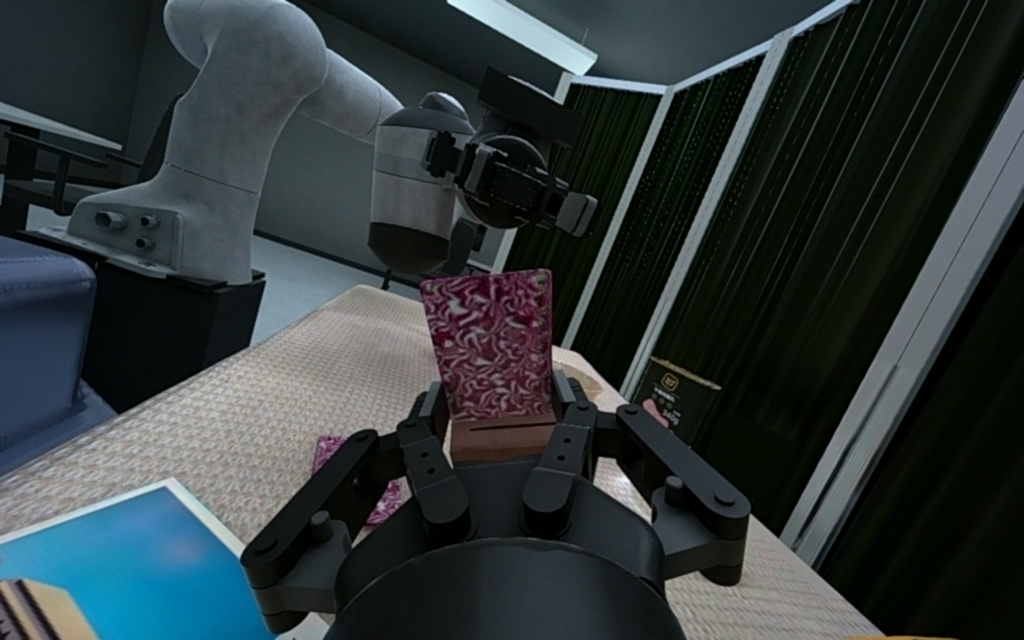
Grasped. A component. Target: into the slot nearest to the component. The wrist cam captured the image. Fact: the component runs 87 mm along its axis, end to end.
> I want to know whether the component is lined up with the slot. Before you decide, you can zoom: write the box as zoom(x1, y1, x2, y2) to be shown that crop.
zoom(380, 230, 640, 490)
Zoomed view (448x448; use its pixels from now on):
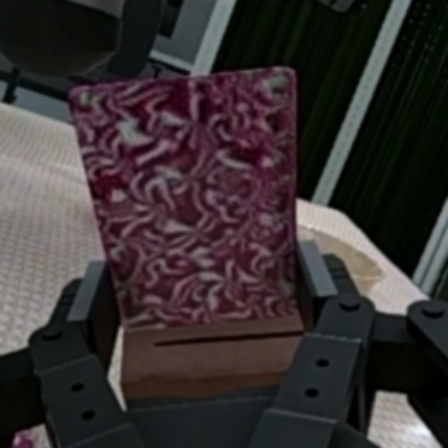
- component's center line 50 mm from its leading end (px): (195, 198)
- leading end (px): (210, 323)
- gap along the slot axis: 11.5 mm
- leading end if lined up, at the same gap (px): (240, 317)
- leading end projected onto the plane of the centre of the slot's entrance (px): (211, 343)

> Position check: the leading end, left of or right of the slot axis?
left

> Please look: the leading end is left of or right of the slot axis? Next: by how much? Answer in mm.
left, 9.7 mm
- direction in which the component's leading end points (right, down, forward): [0.07, 0.84, 0.53]

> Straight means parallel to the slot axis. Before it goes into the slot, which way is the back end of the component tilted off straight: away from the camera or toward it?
The back end is tilted 8° away from the camera.

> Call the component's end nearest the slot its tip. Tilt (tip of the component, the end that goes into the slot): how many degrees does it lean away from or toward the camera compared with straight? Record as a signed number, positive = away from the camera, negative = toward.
-8°
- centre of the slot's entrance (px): (240, 337)
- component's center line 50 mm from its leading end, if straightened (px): (204, 213)

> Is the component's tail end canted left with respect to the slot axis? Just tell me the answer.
yes

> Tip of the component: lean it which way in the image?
Left
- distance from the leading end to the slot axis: 9.9 mm
